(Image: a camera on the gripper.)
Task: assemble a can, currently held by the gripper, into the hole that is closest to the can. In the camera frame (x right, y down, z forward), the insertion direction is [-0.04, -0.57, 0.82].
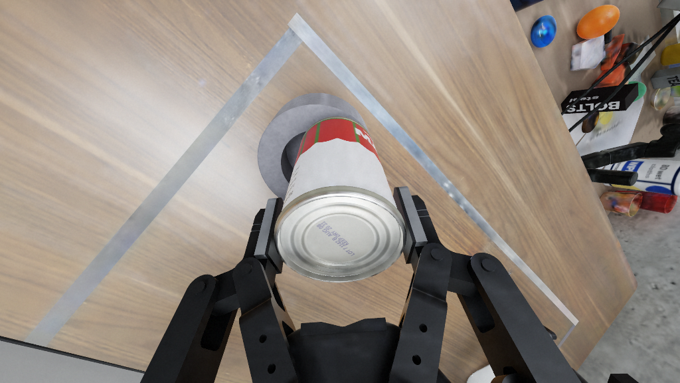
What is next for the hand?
Shift the can 17 mm left and 14 mm away from the camera. Then push it straight in.

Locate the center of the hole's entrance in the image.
[317, 166]

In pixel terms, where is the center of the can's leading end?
[337, 154]

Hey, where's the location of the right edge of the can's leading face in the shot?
[374, 155]

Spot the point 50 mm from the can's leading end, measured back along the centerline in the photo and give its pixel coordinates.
[338, 187]

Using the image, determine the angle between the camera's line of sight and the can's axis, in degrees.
27°

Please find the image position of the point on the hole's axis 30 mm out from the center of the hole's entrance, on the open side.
[316, 183]

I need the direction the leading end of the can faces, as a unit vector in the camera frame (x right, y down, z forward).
[-0.03, -0.59, 0.81]

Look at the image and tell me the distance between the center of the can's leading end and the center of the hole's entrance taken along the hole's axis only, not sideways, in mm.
3 mm

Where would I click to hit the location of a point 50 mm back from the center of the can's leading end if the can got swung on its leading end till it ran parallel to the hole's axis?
[339, 185]

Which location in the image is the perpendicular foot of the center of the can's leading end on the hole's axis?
[317, 168]

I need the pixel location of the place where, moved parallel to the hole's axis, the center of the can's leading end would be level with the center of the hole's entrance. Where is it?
[337, 152]
